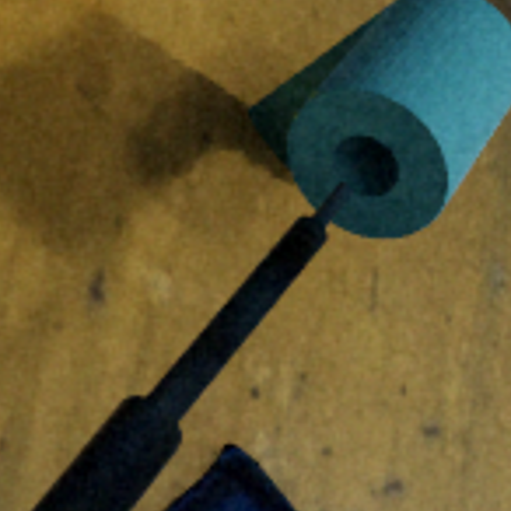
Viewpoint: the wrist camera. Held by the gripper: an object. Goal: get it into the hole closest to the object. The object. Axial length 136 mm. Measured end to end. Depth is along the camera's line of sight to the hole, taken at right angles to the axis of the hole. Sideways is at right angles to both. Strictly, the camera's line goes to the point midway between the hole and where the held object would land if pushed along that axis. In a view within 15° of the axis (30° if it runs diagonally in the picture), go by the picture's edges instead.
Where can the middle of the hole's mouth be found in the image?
(365, 166)

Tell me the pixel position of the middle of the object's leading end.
(345, 189)

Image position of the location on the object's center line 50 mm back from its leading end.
(138, 447)

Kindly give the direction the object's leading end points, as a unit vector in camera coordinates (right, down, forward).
[0.53, -0.58, 0.62]

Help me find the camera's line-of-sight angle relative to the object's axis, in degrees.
47°

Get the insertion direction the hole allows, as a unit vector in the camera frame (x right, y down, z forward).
[0.46, -0.51, 0.73]

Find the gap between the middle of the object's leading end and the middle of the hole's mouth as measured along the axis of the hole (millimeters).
6.5 mm

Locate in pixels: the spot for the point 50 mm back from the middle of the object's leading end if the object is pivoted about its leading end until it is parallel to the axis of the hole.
(169, 419)

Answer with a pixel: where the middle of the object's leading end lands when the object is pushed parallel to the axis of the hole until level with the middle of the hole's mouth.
(363, 165)

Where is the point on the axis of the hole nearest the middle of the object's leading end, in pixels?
(347, 190)

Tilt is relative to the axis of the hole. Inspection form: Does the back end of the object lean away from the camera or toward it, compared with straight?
The back end leans 9° away from the camera.

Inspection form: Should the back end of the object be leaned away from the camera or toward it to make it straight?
The back end should be leaned 9° toward the camera.

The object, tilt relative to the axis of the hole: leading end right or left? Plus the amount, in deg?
right, 1°

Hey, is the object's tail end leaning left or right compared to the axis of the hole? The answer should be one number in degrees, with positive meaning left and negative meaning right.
1
